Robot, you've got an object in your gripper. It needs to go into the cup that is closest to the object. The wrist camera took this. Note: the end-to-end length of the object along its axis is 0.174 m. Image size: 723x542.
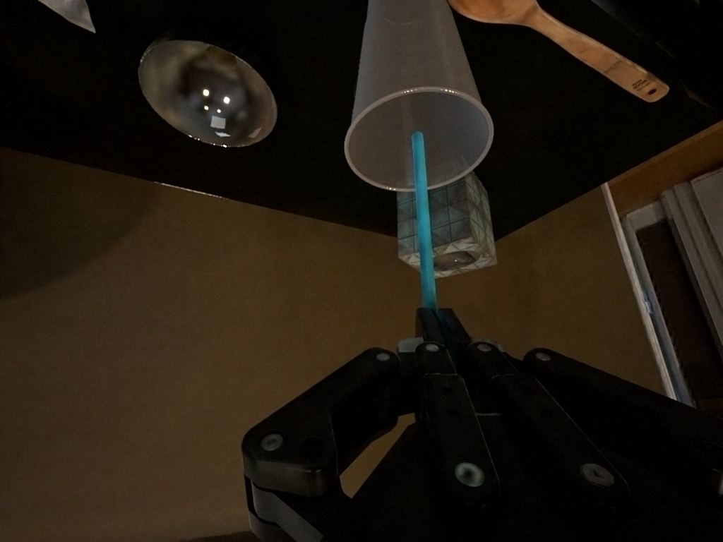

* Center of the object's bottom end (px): (417, 134)
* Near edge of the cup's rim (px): (412, 93)
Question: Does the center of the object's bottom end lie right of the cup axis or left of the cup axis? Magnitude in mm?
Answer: 0.9 mm right
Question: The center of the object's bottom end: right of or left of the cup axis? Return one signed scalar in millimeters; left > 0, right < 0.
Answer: -0.9
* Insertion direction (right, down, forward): [0.00, -0.93, 0.37]
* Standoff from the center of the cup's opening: 1.4 mm
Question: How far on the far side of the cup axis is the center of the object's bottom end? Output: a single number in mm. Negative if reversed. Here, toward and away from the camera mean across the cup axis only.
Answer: -15.9
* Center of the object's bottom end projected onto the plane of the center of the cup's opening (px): (417, 133)
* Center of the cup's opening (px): (416, 150)
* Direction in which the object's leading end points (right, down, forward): [0.00, -0.93, 0.38]
